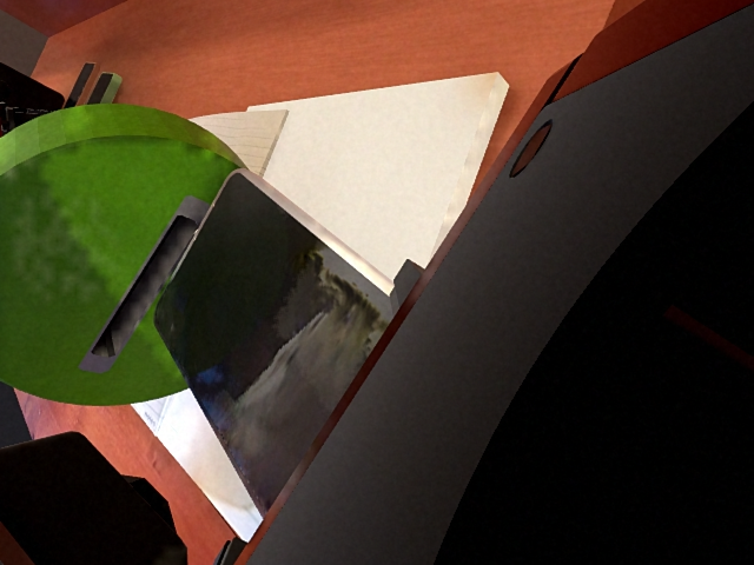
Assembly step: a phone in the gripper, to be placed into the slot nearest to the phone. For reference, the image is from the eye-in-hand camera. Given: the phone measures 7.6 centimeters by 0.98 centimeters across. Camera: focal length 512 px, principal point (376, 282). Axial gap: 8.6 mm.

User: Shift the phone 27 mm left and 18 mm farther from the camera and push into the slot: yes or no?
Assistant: No. Swing the phone's back end 7° left, pivoting on its leading end. Then make that move, and slide it straight in.
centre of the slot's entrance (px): (144, 289)
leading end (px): (199, 244)
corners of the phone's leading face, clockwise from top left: (229, 169), (248, 178), (172, 313), (151, 309)
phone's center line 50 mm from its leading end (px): (250, 305)
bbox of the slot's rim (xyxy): [89, 213, 200, 358]
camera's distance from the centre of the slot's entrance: 24.5 cm
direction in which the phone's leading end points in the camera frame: [-0.58, -0.48, 0.65]
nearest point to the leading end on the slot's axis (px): (147, 300)
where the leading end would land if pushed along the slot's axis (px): (194, 234)
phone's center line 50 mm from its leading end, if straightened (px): (234, 313)
